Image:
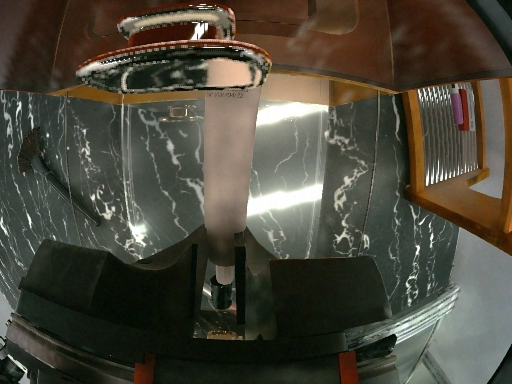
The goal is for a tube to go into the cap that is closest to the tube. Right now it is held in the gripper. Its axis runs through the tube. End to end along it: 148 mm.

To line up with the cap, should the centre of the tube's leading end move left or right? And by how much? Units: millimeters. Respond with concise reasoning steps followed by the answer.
Leading end at (224, 278), cap at (221, 280)
Gap along the axis ≈ 3.7 mm
Pushed straight in, it lands at (224, 282)
Its miss has a component of 3.4 px right
Scale that way ≈ 1.31 px/mm
Offset = 3.4 / 1.31 = 2.6 mm
=> 2.6 mm left
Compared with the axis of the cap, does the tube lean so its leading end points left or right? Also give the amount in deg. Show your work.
Leading end at (224, 278)
50 mm back along its center line: (225, 222)
If it were straight, that would be at (225, 216)
The difference has a component of 0.2 px left
At about 1.55 px/mm, that's 0.2 / 1.55 = 0.1 mm
Its tail end leans asin(0.1 / 50) = 0° that way
=> 0°
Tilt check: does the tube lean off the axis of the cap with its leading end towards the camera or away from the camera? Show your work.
Leading end at (224, 278)
50 mm back along its center line: (225, 222)
If it were straight, that would be at (225, 216)
The difference has a component of 4.9 px towards the camera
At about 0.55 px/mm, that's 4.9 / 0.55 = 8.9 mm
Its tail end leans asin(8.9 / 50) = 10° that way, so its leading end points away from the camera
=> away
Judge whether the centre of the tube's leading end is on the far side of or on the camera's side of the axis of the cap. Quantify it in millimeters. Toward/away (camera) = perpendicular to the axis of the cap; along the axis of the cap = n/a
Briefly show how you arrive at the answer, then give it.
Leading end at (224, 278), cap at (221, 280)
Gap along the axis ≈ 3.7 mm
Pushed straight in, it lands at (224, 282)
Its miss has a component of 2.4 px towards the camera
Scale that way ≈ 0.76 px/mm
Offset = 2.4 / 0.76 = 3.2 mm
=> 3.2 mm to the camera's side
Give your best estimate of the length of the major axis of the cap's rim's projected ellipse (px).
19
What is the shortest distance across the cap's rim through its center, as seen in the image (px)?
11
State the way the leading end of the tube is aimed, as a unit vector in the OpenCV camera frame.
[-0.08, 0.91, 0.40]
